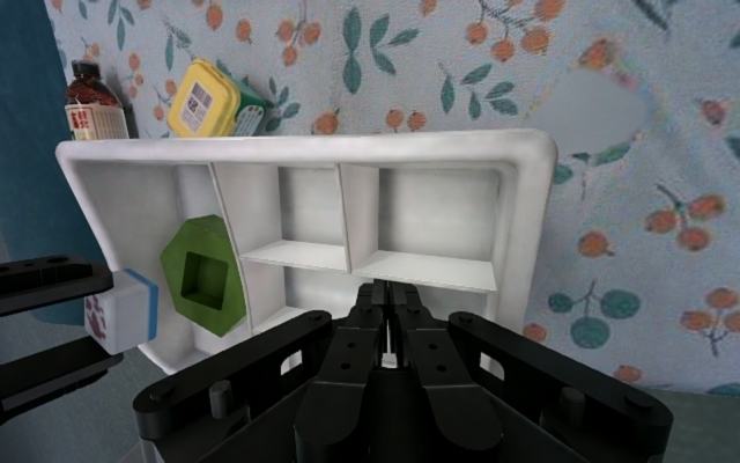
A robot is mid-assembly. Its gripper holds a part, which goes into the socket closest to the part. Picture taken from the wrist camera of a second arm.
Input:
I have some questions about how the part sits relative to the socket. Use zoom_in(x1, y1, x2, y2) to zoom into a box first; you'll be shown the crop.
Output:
zoom_in(60, 170, 290, 400)
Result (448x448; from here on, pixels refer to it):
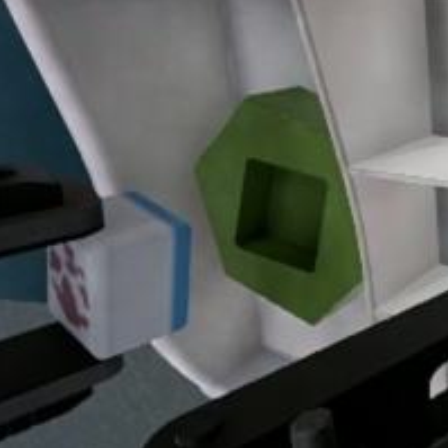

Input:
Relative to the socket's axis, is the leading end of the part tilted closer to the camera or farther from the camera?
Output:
Closer

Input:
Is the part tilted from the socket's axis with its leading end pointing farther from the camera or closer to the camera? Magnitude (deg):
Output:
Closer, 10 degrees

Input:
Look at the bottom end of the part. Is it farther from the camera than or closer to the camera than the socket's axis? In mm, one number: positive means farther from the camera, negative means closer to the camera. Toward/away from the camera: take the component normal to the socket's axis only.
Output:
+2.8

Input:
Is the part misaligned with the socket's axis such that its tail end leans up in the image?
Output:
Yes

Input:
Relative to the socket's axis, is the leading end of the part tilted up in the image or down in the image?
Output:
Down

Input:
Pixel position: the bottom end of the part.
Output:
[163, 256]

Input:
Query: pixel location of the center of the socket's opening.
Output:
[278, 215]

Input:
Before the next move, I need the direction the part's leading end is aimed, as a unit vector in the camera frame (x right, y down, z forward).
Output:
[0.53, -0.15, 0.83]

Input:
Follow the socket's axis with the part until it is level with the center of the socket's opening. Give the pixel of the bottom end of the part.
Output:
[270, 212]

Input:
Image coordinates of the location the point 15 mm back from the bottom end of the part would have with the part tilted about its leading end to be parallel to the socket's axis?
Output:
[97, 282]
